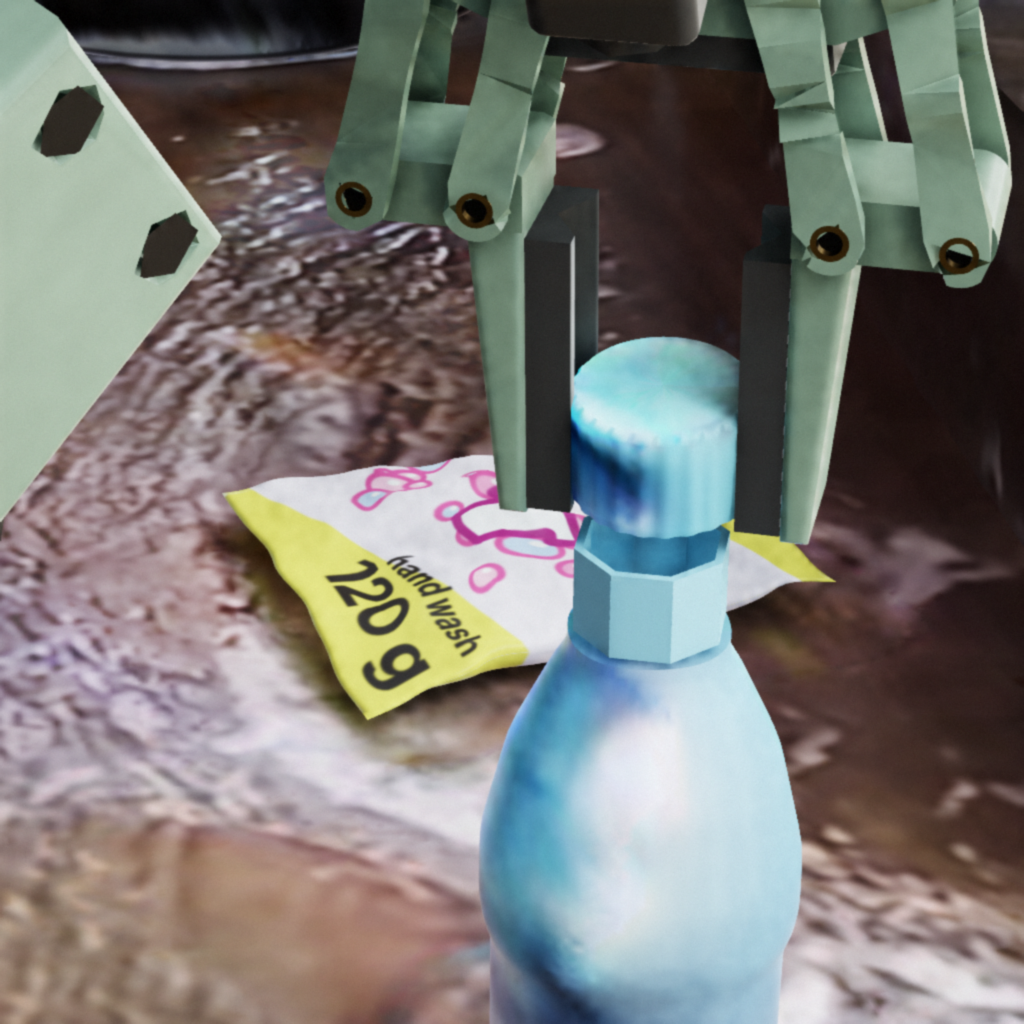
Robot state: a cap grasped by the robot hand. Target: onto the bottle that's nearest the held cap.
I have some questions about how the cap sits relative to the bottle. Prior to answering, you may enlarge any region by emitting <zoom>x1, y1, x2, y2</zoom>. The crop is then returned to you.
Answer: <zoom>450, 380, 790, 720</zoom>
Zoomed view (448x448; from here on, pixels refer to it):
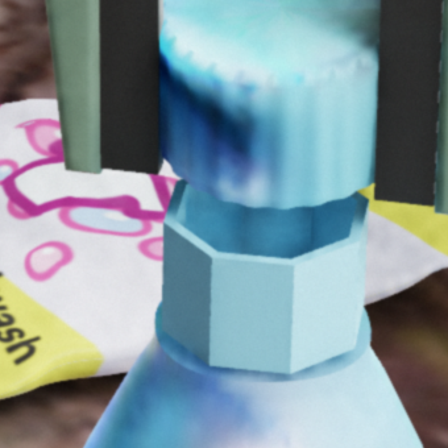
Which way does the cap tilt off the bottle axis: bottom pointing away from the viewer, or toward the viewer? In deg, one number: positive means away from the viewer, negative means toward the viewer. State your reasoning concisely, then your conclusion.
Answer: If it were straight, the cap would be seen about 60° from end-on
It's seen about 54° from end-on
Its tail end leans 60 - 54 = 6° toward the viewer, so its bottom points away from the viewer
Final answer: +6
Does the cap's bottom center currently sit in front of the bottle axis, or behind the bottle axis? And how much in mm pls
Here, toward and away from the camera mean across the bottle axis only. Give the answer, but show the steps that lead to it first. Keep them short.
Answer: Bottom at (280, 134), bottle at (266, 210)
Gap along the axis ≈ 6.4 mm
Pushed straight on, it lands at (278, 178)
Its miss has a component of 32.8 px away from the viewer
Scale that way ≈ 4.02 px/mm
Offset = 32.8 / 4.02 = 8.2 mm
Final answer: 8.2 mm behind
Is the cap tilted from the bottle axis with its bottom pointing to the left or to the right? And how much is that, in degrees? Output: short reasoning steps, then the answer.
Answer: Bottom at (280, 134)
10 mm back along its center line: (279, 70)
If it were straight, that would be at (282, 65)
The difference has a component of 2.8 px to the left
At about 7.97 px/mm, that's 2.8 / 7.97 = 0.4 mm
Its tail end leans asin(0.4 / 10) = 2° that way, so its bottom points to the right
Final answer: 2° right
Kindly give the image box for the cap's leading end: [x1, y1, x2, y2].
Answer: [155, 62, 405, 210]
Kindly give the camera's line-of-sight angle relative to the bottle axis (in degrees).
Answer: 59
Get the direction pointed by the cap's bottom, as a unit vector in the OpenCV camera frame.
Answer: [0.04, 0.80, 0.60]
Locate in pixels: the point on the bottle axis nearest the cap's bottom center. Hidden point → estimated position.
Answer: (267, 166)
